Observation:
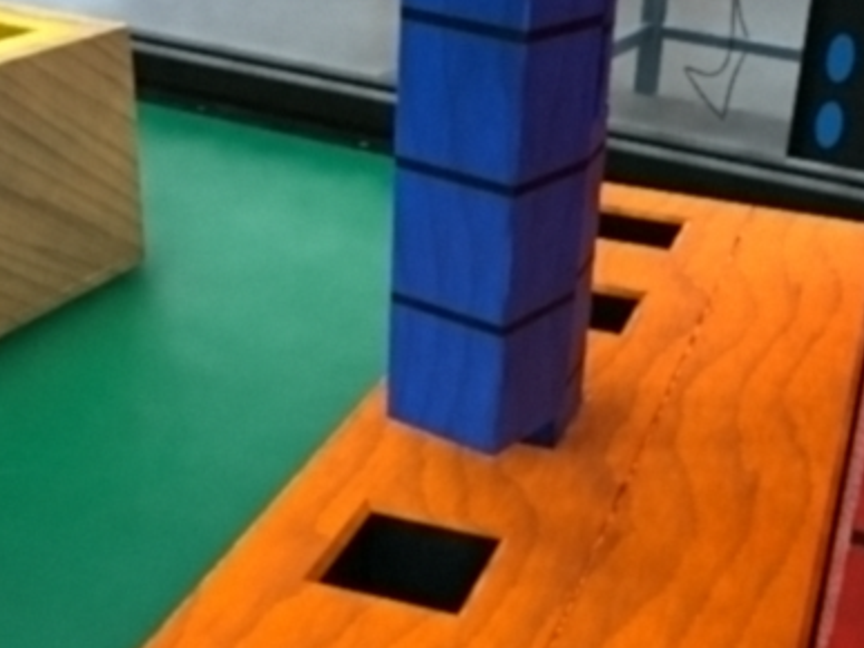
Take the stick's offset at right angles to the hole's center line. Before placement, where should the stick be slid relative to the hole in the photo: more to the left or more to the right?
It should be slid more to the left.
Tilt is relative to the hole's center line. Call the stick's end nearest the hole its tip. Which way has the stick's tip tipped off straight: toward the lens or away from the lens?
Toward the lens, by 2°.
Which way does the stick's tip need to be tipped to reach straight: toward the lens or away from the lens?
Away from the lens, by 2°.
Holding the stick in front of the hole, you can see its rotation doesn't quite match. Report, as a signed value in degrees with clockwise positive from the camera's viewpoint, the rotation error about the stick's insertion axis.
+16 degrees
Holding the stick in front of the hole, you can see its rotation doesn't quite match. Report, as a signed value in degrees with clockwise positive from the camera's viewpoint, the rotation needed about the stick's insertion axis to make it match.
-16 degrees
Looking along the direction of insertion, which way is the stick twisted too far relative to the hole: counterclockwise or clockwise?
clockwise
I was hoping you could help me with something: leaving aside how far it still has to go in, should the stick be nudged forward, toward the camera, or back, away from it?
forward
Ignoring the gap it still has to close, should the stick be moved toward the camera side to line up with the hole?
Yes
